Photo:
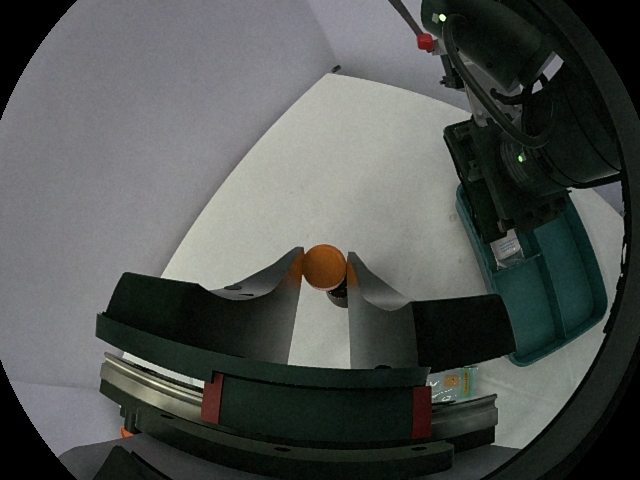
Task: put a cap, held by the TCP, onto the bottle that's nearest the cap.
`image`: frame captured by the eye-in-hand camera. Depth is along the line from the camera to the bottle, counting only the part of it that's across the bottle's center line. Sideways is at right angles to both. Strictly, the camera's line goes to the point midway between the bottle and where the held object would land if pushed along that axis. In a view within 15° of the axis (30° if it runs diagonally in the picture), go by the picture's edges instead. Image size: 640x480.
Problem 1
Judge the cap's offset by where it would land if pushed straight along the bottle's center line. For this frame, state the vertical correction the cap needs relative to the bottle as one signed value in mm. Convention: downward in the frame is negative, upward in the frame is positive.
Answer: -2.2 mm
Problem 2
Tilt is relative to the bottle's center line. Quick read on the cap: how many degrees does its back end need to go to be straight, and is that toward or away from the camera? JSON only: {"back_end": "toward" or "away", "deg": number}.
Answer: {"back_end": "away", "deg": 19.2}
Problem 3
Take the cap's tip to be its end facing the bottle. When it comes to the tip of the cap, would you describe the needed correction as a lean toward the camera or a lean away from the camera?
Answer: Toward
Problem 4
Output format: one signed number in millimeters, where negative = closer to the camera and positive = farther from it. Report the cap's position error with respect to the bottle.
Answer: -2.0
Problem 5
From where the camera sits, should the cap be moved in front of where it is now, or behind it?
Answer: behind
